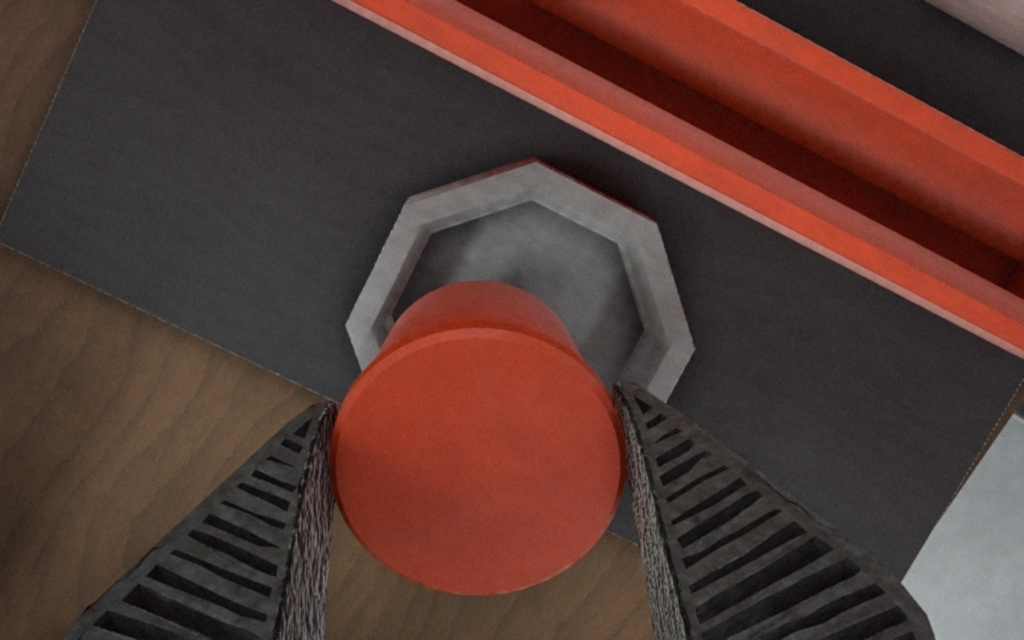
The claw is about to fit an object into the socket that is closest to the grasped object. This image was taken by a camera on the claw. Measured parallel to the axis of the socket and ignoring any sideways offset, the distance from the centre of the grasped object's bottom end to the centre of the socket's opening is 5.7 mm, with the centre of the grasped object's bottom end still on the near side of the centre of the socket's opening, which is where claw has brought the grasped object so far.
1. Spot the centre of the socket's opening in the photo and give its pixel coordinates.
(520, 337)

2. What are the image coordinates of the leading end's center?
(479, 374)

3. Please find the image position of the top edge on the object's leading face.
(478, 279)

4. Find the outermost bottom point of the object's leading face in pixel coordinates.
(479, 463)

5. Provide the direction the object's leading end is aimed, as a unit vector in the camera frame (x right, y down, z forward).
[-0.02, -0.34, 0.94]

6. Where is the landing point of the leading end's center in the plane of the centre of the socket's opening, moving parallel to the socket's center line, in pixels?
(479, 366)

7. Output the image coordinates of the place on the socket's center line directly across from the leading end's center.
(521, 344)

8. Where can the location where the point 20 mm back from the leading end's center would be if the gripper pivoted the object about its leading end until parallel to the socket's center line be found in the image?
(480, 407)

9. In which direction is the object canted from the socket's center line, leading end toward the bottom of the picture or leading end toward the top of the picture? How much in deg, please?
9° up

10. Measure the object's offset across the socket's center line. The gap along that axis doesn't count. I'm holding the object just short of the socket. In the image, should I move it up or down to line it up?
up

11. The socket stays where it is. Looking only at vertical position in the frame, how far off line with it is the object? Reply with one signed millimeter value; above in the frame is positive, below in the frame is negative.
-4.9 mm

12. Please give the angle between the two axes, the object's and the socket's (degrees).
9
